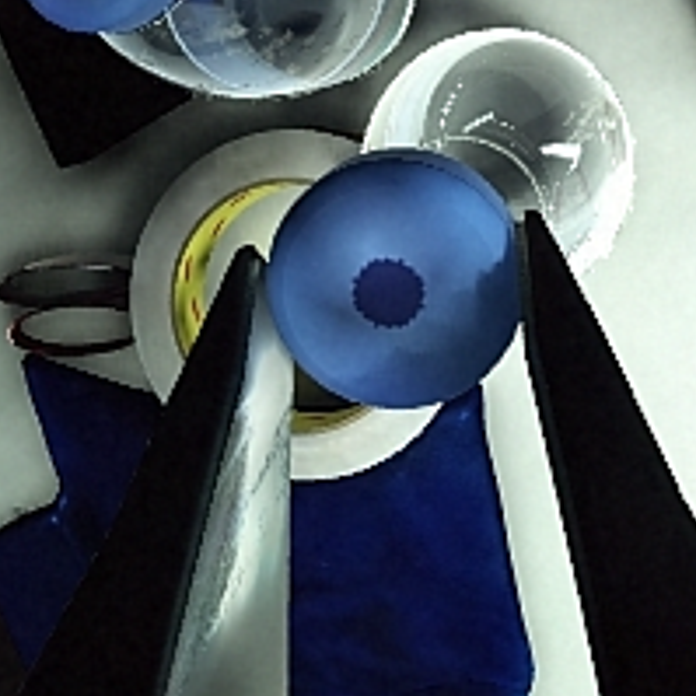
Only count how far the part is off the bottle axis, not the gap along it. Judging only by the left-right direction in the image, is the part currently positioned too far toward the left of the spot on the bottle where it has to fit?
Yes
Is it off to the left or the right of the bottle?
left
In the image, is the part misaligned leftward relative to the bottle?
Yes
